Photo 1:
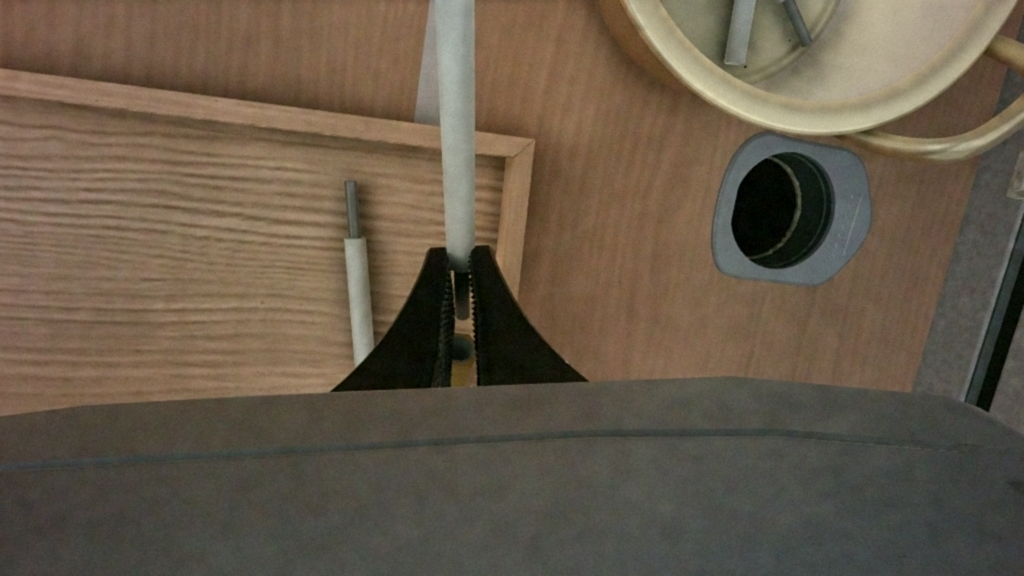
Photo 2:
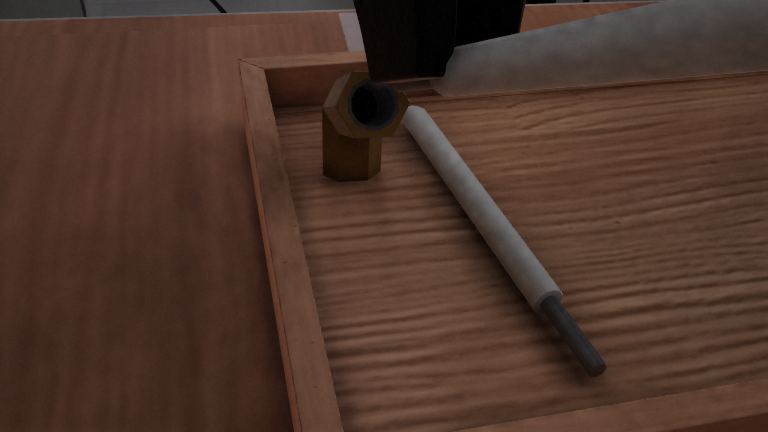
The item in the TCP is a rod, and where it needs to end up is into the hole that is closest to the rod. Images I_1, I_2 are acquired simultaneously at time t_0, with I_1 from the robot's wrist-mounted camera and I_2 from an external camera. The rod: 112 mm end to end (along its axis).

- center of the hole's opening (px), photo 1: [457, 349]
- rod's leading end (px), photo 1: [462, 315]
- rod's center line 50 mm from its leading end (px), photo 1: [459, 183]
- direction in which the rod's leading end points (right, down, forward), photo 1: [-0.04, 0.71, 0.70]
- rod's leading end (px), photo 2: [400, 80]
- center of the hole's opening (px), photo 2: [373, 104]
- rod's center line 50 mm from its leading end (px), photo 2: [538, 59]
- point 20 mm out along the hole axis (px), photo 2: [386, 103]
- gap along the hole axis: 2.14 cm
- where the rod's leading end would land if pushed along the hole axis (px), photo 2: [384, 84]
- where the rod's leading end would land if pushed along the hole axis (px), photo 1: [450, 358]

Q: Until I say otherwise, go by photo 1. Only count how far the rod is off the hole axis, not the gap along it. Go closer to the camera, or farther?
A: Farther.

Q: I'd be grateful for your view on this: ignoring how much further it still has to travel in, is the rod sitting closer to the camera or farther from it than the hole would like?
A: closer

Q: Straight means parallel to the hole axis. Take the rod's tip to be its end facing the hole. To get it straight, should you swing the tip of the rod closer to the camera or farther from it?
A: closer

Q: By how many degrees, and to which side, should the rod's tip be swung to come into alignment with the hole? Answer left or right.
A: 12 degrees, left

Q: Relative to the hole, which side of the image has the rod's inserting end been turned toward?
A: Right

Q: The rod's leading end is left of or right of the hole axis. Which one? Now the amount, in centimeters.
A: left, 0.17 cm

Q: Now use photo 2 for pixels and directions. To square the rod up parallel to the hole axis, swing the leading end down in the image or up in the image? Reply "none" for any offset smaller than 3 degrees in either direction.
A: none

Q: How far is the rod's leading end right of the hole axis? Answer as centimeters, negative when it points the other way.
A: 0.25

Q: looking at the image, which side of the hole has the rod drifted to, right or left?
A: right
